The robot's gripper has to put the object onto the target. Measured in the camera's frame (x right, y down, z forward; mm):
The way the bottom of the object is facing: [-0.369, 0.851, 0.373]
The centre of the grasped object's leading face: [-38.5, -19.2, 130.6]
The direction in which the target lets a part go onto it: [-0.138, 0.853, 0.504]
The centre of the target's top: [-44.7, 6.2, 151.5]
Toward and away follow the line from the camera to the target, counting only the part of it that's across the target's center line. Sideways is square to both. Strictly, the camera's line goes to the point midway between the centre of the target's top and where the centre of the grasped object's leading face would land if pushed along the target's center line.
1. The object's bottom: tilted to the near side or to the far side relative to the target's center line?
Near side
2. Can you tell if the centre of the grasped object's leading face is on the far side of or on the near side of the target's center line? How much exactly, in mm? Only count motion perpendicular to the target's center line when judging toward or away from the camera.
Near side, 5.4 mm
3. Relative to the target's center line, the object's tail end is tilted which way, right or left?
Right
